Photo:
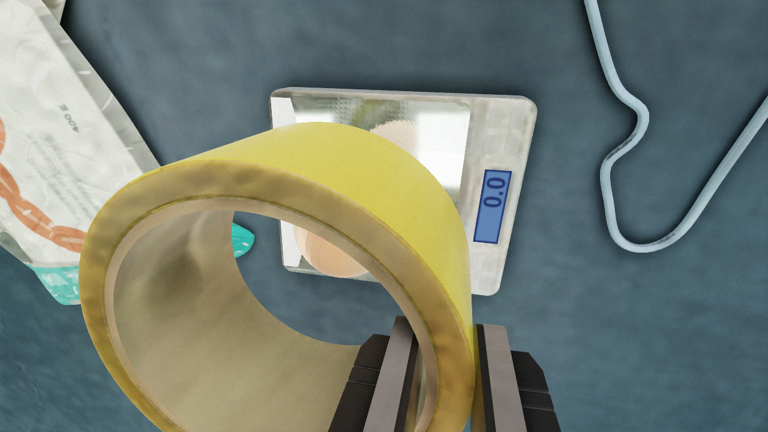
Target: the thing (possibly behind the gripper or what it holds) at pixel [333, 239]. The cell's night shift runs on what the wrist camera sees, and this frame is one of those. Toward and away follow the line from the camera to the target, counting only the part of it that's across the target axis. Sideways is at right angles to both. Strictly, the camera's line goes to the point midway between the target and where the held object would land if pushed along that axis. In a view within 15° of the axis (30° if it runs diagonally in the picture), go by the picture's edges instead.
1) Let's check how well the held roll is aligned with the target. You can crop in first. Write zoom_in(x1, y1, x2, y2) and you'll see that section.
zoom_in(120, 0, 510, 390)
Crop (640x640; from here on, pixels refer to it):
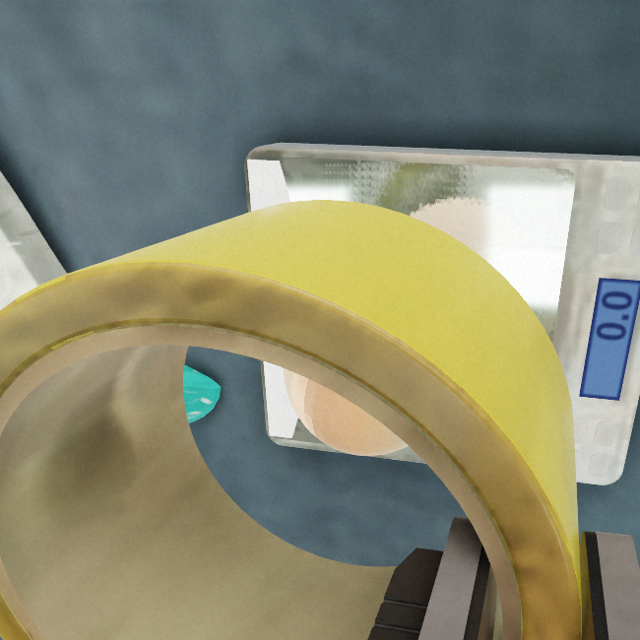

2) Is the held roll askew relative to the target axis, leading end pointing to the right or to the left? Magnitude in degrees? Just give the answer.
right, 1°

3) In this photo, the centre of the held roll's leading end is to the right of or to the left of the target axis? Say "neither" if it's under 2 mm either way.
right

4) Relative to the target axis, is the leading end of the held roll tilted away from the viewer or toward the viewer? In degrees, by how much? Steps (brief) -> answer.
If it were straight, the held roll would be seen about 36° from end-on
It's seen about 35° from end-on
Its tail end leans 36 - 35 = 1° toward the viewer, so its leading end points away from the viewer
=> away, 1°

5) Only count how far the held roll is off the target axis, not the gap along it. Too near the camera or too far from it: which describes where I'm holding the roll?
Too far from it.

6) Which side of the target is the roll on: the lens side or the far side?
the far side

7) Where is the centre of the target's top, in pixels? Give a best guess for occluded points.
(349, 393)

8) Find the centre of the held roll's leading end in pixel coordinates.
(345, 426)

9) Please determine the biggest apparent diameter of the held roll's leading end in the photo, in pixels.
451 px

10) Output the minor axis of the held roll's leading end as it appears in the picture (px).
375 px

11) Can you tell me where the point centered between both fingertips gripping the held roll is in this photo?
(536, 607)

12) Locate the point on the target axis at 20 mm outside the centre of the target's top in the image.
(320, 436)

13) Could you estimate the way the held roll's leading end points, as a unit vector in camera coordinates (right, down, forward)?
[0.19, -0.38, 0.90]

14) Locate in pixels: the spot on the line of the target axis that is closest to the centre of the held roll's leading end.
(338, 410)

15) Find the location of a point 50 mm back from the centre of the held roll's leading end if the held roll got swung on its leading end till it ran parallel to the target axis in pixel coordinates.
(243, 592)

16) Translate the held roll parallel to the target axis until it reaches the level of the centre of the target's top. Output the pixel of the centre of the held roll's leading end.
(356, 408)
